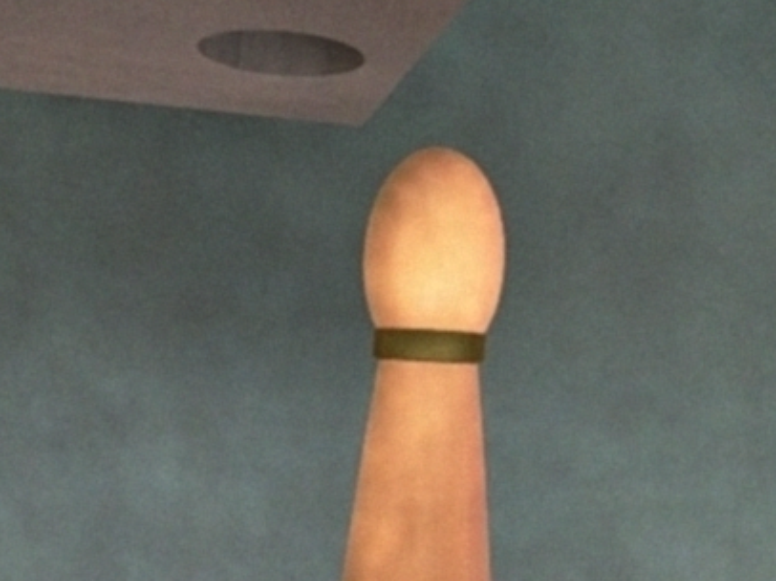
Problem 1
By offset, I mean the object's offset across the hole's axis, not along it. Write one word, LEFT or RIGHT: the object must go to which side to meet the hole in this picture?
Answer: LEFT

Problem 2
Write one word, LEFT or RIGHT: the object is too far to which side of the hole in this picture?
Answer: RIGHT

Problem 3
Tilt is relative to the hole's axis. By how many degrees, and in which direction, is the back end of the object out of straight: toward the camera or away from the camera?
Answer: 4°, away from the camera
